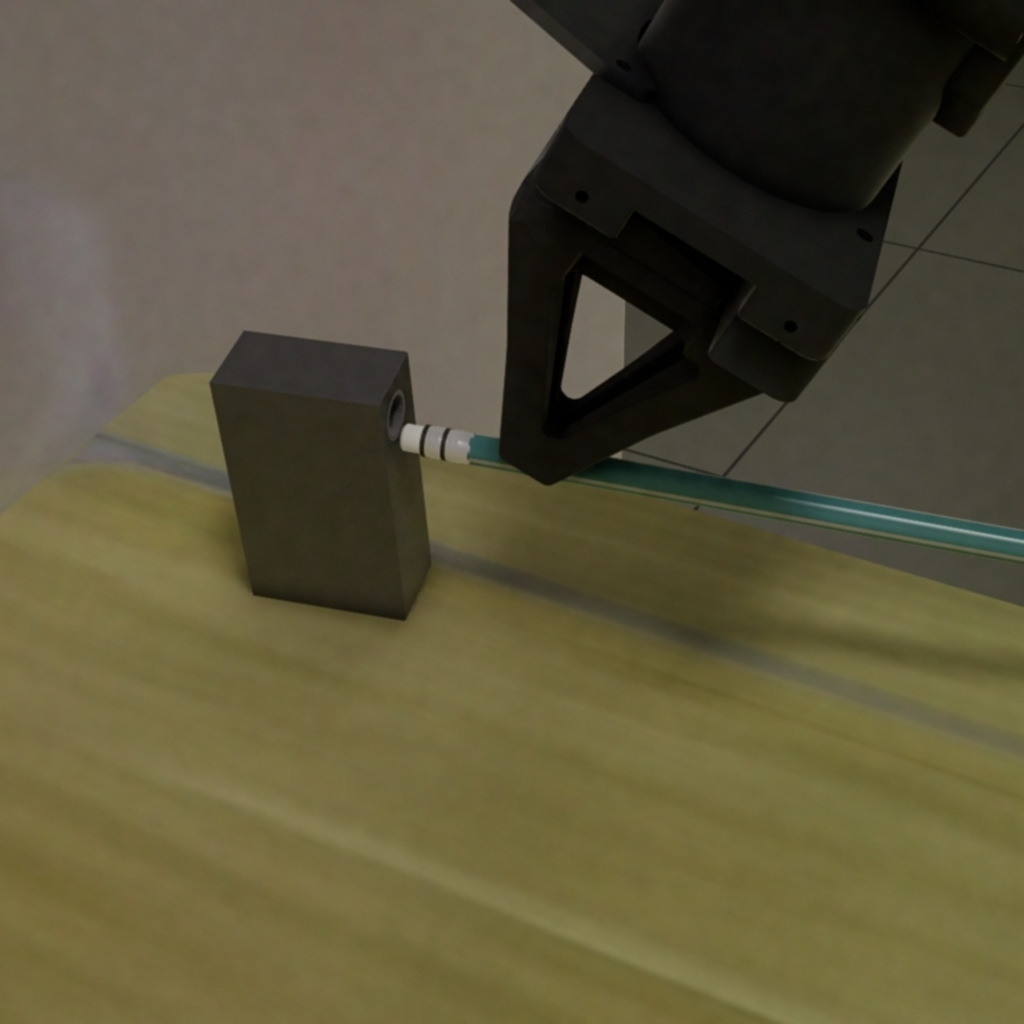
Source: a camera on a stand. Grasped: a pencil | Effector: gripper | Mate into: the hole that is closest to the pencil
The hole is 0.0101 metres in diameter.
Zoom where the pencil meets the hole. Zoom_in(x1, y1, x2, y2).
zoom_in(340, 320, 530, 510)
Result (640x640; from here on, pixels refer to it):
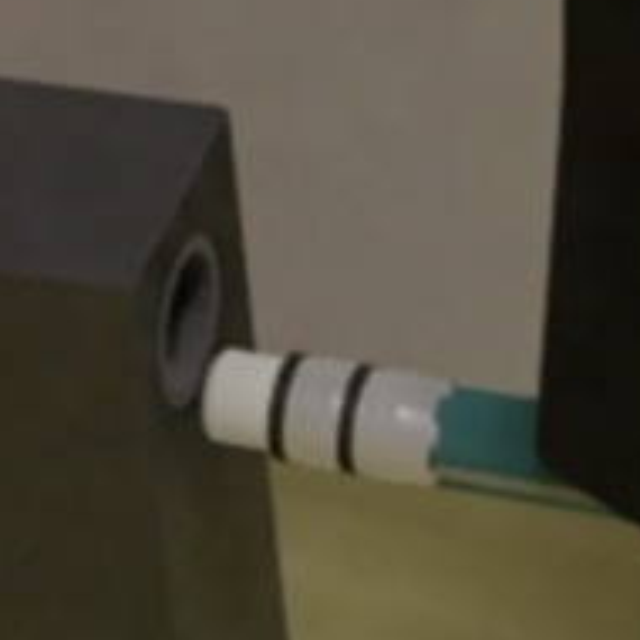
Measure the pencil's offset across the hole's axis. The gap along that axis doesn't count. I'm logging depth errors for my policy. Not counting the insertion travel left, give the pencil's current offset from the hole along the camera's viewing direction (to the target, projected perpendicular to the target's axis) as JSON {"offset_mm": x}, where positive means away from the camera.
{"offset_mm": -1.3}
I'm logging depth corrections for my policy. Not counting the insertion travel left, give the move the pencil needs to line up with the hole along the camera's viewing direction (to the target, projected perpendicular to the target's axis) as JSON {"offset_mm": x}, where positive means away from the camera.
{"offset_mm": 1.3}
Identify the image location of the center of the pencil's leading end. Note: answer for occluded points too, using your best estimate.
x=214, y=393
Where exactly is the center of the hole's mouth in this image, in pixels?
x=189, y=321
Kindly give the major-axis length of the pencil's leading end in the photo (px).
92 px
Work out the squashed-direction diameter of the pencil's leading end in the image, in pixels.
25 px
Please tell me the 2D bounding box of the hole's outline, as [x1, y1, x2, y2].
[165, 250, 212, 391]
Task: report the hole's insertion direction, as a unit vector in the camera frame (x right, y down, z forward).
[-0.96, -0.15, 0.24]
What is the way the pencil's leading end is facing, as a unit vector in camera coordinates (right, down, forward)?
[-0.96, -0.18, 0.21]
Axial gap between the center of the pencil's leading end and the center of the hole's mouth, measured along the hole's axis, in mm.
3.0 mm
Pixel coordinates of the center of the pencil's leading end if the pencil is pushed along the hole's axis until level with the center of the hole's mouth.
x=174, y=387
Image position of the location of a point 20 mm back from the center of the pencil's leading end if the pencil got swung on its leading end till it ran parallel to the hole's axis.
x=482, y=431
